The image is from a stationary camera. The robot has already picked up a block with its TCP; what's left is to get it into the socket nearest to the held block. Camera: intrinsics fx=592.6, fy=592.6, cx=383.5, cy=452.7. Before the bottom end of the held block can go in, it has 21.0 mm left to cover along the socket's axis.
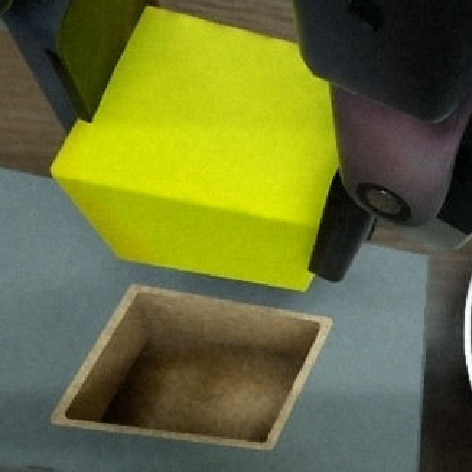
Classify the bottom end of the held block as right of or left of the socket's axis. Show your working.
Leading end at (244, 218), socket at (201, 367)
Gap along the axis ≈ 21.0 mm
Pushed straight in, it lands at (242, 267)
Its miss has a component of 44.3 px right
Scale that way ≈ 4.31 px/mm
Offset = 44.3 / 4.31 = 10.3 mm
Answer: Right
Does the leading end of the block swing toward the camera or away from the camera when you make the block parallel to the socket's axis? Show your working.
Leading end at (244, 218)
30 mm back along its center line: (238, 151)
If it were straight, that would be at (247, 113)
The difference has a component of 36.1 px toward the camera
At about 5.36 px/mm, that's 36.1 / 5.36 = 6.7 mm
Its top leans asin(6.7 / 30) = 13° that way, so its leading end points away from the camera
Answer: Toward
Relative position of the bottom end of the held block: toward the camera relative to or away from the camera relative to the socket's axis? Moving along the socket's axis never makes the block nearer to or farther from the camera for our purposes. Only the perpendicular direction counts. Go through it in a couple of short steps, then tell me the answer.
Leading end at (244, 218), socket at (201, 367)
Gap along the axis ≈ 21.0 mm
Pushed straight in, it lands at (242, 267)
Its miss has a component of 100.9 px away from the camera
Scale that way ≈ 3.9 px/mm
Offset = 100.9 / 3.9 = 25.9 mm
Answer: Away
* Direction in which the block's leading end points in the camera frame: [-0.20, -0.03, 0.98]
